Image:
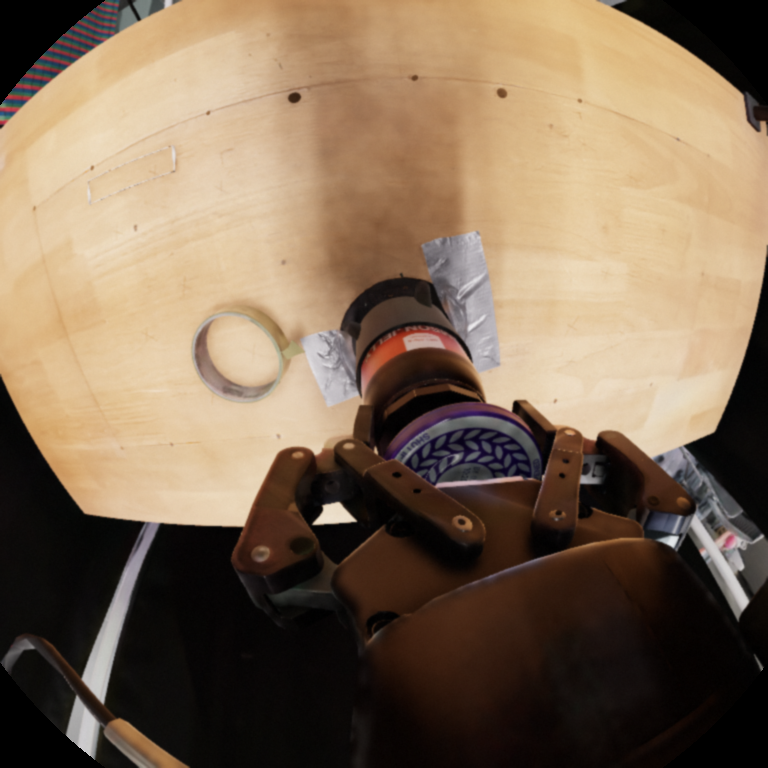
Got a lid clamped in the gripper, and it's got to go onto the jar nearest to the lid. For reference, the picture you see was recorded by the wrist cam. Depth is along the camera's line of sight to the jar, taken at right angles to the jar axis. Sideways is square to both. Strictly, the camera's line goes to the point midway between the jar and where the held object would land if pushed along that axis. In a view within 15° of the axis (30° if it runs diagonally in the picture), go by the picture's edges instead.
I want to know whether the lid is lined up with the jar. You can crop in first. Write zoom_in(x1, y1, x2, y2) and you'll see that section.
zoom_in(320, 330, 580, 590)
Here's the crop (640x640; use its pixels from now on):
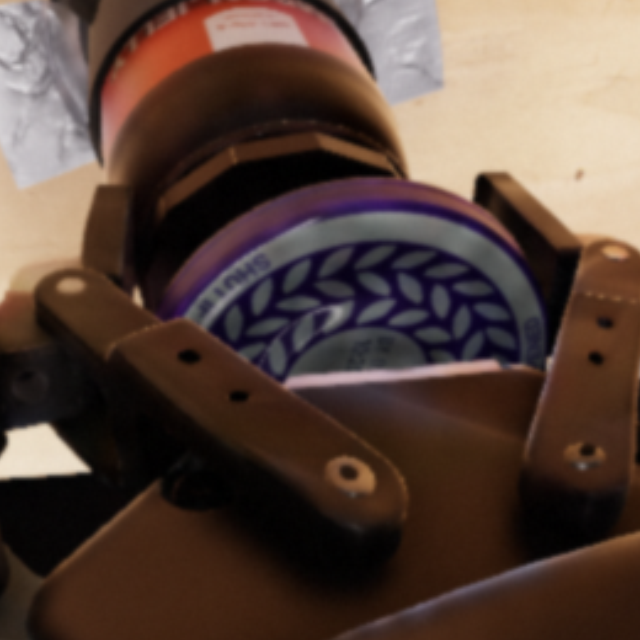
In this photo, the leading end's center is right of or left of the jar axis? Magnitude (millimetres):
Right, 5.3 mm
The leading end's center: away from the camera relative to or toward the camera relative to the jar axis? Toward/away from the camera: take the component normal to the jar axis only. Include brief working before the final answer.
Leading end at (348, 365), jar at (288, 280)
Gap along the axis ≈ 31.8 mm
Pushed straight on, it lands at (306, 248)
Its miss has a component of 24.0 px toward the camera
Scale that way ≈ 3.82 px/mm
Offset = 24.0 / 3.82 = 6.3 mm
Answer: Toward
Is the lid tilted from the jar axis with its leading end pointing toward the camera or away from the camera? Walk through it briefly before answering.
If it were straight, the lid would be seen about 49° from end-on
It's seen about 38° from end-on
Its back end leans 49 - 38 = 11° toward the camera, so its leading end points away from the camera
Answer: Away
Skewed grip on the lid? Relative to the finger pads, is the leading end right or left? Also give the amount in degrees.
Unclear from this view: probably between 6 degrees left and 49 degrees right. I'd look again from closer, or from another side.
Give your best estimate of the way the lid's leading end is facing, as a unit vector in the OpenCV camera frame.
[0.00, -0.33, 0.95]
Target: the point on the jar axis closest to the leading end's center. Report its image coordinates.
(325, 398)
